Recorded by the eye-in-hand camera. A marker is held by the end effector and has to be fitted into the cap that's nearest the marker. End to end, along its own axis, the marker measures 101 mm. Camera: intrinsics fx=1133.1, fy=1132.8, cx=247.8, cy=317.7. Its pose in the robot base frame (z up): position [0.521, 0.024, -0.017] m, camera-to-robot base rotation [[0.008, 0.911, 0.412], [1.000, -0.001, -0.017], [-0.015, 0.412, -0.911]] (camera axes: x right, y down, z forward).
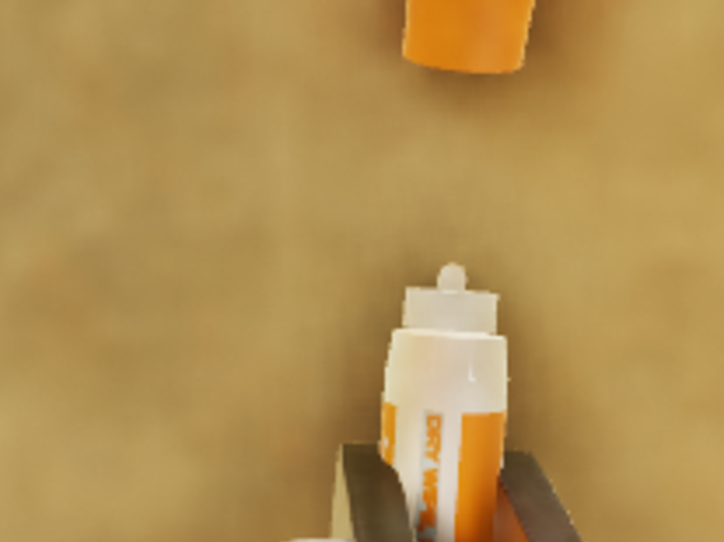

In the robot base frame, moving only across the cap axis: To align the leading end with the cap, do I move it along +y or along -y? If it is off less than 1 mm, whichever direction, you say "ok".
-y
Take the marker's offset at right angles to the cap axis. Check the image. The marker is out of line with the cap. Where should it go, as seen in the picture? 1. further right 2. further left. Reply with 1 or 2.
2
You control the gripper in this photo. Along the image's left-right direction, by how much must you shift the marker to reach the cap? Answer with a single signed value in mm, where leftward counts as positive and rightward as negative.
+3 mm
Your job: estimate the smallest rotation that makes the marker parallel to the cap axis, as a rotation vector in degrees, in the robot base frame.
[1, 21, 0]
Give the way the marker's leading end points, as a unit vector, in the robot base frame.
[-0.93, 0.06, -0.36]
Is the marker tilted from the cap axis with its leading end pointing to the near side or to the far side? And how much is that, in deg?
21° to the far side
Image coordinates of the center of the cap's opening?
(461, 59)
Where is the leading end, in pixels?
(453, 263)
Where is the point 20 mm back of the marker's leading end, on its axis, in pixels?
(443, 404)
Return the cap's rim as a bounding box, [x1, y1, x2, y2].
[409, 48, 515, 71]
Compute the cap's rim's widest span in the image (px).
107
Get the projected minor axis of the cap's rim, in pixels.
21
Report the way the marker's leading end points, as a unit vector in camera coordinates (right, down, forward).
[0.06, -1.00, -0.06]
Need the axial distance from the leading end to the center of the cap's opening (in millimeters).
29
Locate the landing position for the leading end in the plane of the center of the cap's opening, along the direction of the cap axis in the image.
(482, 61)
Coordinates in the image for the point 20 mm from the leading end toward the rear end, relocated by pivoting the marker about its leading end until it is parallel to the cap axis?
(435, 388)
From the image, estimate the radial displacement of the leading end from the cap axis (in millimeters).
3
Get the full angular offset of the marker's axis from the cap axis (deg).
21
